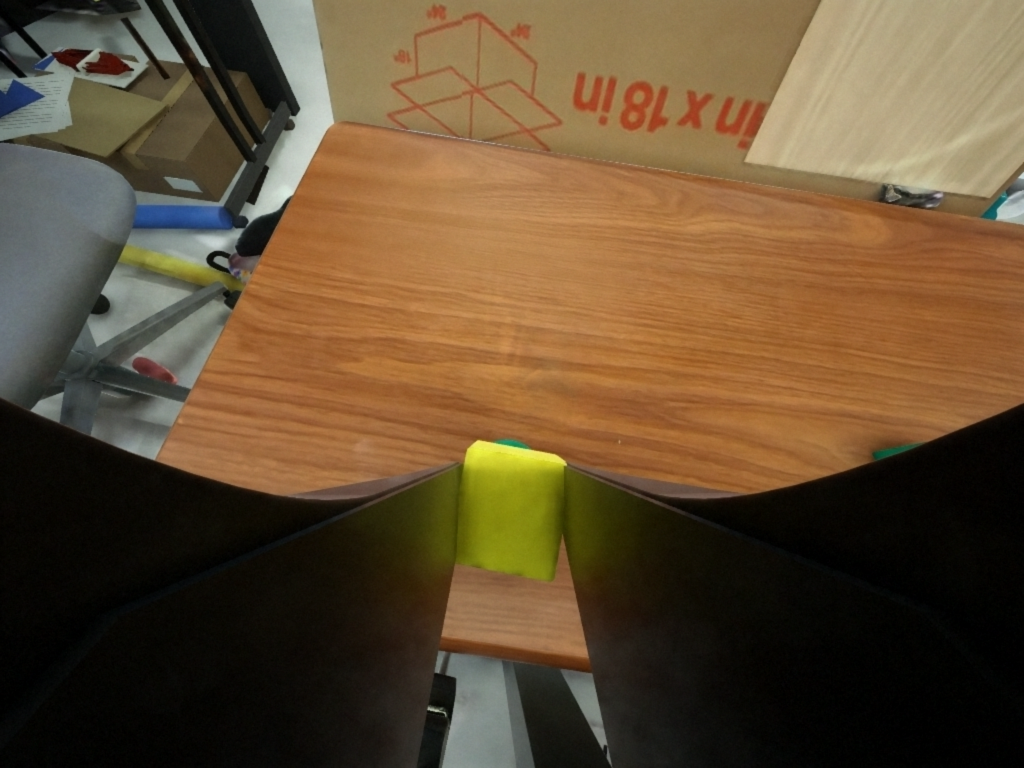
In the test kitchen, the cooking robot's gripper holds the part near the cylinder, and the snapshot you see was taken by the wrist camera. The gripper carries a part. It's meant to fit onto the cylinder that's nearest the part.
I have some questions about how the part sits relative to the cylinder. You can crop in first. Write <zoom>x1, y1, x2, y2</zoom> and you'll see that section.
<zoom>430, 410, 610, 590</zoom>
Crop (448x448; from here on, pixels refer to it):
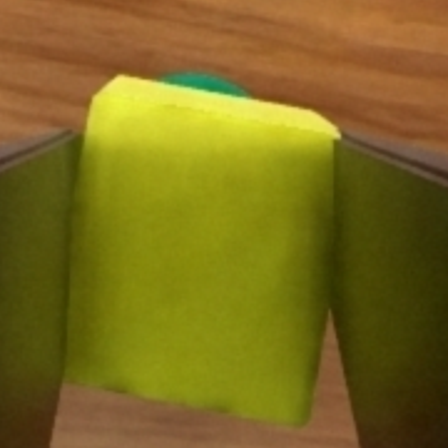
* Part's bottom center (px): (196, 201)
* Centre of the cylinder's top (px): (190, 172)
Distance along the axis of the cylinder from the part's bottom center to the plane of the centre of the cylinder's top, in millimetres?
Can't tell exactly when looking along the axis: roughly 0 to 12 mm. A side view would help.
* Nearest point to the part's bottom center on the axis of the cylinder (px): (192, 167)
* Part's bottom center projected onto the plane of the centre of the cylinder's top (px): (194, 205)
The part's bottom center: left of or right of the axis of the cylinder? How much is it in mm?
Right, 1 mm
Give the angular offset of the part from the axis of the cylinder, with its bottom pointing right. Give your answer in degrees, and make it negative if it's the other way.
+3
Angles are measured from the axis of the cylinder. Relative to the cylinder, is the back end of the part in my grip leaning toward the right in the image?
No
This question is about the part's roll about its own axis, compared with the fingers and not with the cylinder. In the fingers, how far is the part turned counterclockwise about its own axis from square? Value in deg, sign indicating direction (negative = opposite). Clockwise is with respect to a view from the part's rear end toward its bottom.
-11
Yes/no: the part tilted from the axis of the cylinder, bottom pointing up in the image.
Yes
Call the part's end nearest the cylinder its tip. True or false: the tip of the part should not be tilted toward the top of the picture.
True
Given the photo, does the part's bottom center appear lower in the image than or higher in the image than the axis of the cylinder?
Lower
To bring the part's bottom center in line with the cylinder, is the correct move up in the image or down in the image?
Up
